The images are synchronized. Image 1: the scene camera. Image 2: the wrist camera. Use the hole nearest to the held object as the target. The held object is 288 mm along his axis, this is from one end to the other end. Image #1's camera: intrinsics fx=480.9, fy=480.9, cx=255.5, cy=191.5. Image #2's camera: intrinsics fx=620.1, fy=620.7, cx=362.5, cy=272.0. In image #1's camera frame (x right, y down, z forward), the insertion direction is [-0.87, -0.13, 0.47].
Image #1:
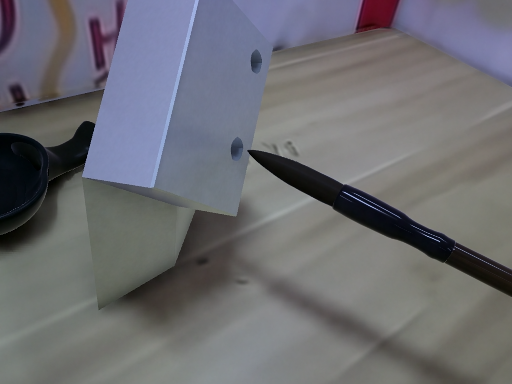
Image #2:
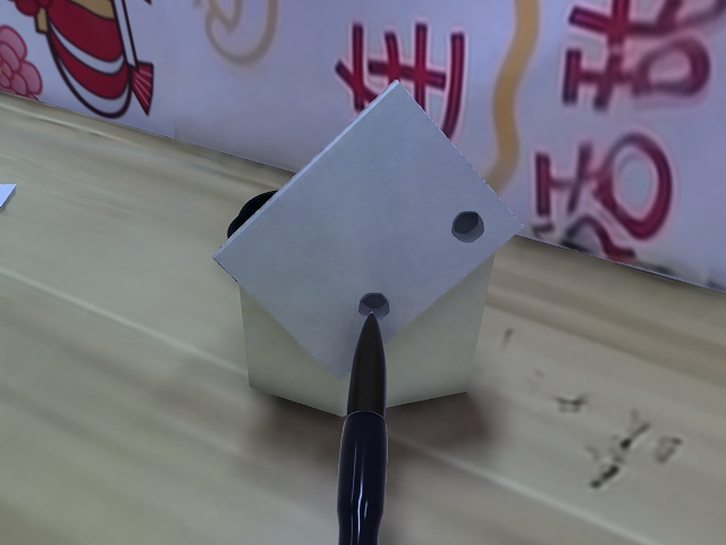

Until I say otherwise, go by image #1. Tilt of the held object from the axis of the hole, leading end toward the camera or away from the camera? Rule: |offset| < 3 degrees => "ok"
toward

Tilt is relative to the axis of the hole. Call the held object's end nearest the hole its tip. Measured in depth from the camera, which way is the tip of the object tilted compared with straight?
Toward the camera

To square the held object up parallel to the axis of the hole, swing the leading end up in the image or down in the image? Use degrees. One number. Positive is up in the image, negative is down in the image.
-20

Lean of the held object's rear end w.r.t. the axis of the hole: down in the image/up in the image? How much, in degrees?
20 degrees down
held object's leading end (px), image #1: (247, 150)
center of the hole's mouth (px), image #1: (236, 149)
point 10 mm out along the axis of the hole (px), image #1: (261, 151)
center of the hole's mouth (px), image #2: (373, 306)
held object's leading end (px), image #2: (372, 312)
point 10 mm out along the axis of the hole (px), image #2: (373, 320)
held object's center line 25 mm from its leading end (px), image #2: (367, 386)
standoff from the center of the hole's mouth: 4.6 mm
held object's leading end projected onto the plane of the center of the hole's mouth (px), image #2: (372, 306)
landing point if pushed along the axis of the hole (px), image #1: (236, 149)
